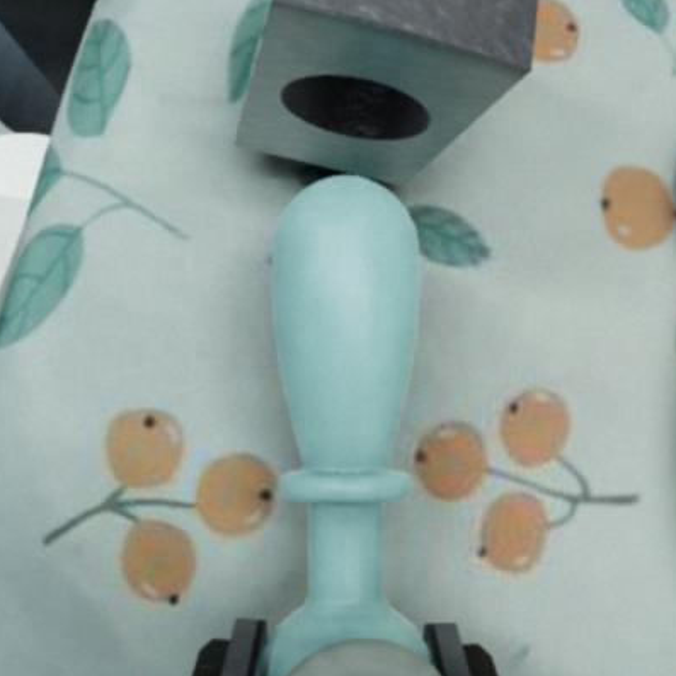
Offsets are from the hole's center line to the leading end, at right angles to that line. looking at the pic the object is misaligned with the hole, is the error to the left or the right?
to the right

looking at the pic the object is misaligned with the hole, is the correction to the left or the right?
to the left

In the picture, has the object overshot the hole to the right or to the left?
It has overshot to the right.

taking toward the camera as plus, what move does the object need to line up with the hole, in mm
+8.7 mm

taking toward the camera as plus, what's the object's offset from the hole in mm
-8.7 mm

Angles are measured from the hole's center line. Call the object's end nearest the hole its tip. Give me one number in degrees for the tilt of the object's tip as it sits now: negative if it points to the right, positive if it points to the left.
+10°

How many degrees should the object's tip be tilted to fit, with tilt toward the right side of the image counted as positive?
10°
